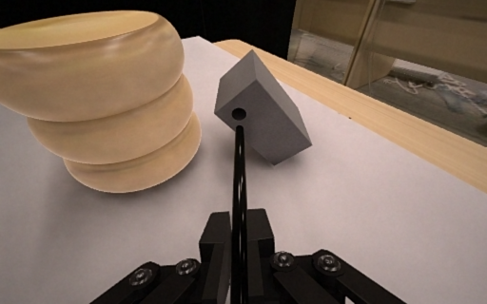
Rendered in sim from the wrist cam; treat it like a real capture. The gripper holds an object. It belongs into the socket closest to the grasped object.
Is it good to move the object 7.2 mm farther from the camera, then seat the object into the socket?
No. That move goes the wrong way. Move the object 7.2 mm closer to the camera. Then slide it straight in.
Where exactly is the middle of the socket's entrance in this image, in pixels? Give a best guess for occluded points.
(238, 114)
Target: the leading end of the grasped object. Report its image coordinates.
(239, 126)
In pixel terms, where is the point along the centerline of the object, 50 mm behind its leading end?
(240, 189)
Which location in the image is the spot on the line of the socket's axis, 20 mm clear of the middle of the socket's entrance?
(238, 133)
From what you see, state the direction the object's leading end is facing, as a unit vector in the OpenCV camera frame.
[-0.02, -0.69, 0.72]
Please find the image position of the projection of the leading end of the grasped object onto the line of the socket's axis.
(238, 117)
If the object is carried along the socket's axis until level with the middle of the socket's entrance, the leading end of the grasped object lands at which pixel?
(239, 123)
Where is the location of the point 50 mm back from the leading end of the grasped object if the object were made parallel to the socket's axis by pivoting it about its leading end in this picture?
(239, 190)
